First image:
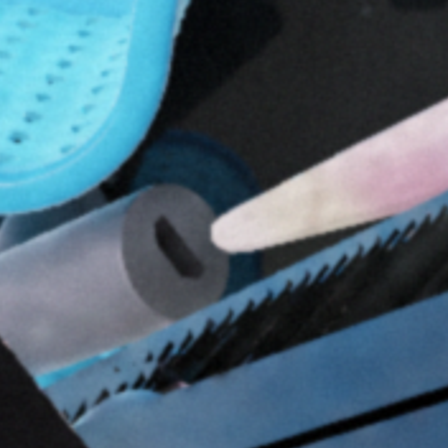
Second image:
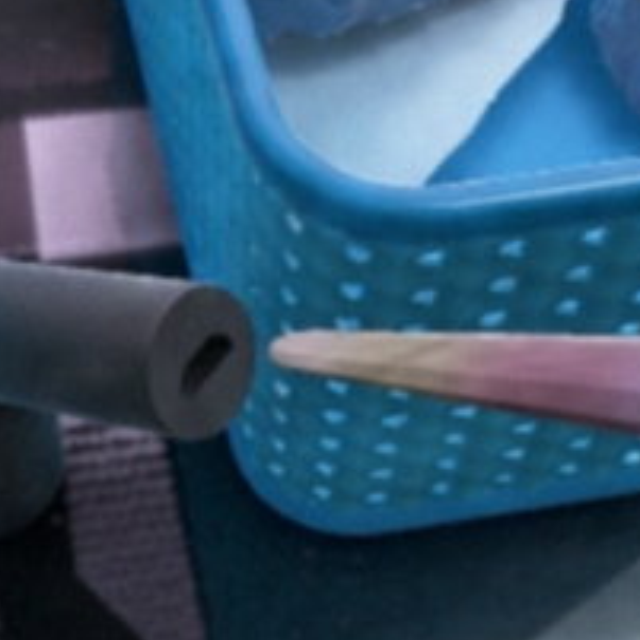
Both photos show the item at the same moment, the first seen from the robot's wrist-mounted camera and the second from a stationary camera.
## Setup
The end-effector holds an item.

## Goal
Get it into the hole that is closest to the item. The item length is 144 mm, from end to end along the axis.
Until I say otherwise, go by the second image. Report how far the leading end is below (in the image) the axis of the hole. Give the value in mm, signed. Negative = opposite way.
-2.4

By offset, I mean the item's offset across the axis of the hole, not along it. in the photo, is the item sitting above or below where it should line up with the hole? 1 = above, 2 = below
1

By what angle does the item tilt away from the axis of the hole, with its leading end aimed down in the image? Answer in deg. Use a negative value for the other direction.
1

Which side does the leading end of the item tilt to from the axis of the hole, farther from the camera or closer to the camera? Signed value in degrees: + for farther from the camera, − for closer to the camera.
1

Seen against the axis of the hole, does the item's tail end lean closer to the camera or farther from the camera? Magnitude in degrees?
1 deg closer

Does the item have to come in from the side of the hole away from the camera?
No

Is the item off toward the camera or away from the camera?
toward the camera
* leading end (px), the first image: [216, 241]
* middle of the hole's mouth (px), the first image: [176, 251]
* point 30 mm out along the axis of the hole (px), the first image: [378, 169]
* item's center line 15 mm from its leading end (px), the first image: [316, 202]
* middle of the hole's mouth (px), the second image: [204, 362]
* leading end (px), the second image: [273, 345]
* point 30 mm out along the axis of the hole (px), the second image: [484, 407]
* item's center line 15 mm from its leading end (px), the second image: [415, 361]
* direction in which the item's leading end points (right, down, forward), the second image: [-0.70, -0.10, 0.71]
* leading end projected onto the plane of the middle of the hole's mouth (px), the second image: [195, 334]
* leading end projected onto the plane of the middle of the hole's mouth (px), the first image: [158, 264]

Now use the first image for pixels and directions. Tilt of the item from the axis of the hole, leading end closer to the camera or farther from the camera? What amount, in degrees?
2 deg farther

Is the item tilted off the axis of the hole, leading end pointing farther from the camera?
yes
